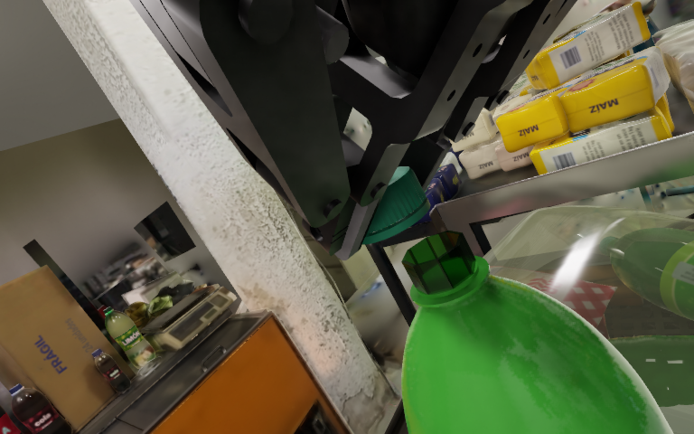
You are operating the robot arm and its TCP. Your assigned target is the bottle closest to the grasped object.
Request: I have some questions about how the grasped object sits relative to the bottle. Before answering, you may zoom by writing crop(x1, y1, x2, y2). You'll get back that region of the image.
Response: crop(310, 200, 490, 380)
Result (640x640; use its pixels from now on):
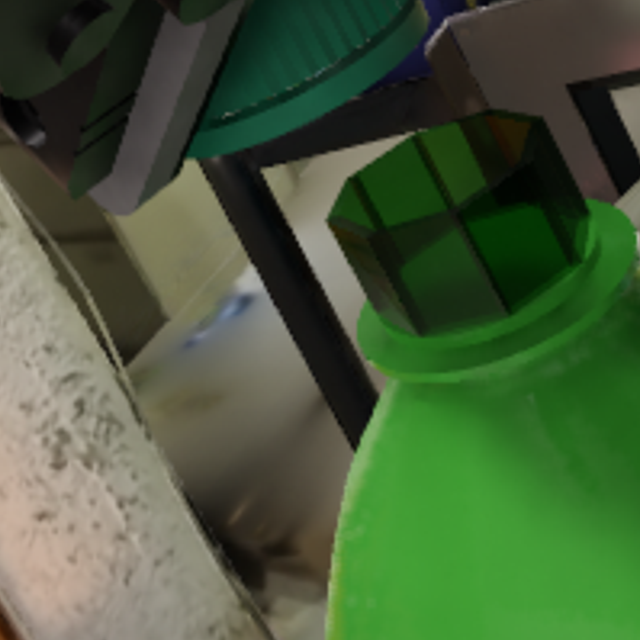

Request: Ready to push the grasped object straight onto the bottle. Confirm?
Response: Not yet. Shift the grasped object 8.9 mm to the right and 2.8 mm away from the viewer. Then guide it straight on.
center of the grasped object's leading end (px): (291, 78)
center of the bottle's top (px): (432, 169)
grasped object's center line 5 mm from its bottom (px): (270, 38)
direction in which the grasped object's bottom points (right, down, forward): [0.47, 0.85, 0.21]
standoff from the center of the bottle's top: 17.3 mm
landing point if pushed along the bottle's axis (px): (363, 213)
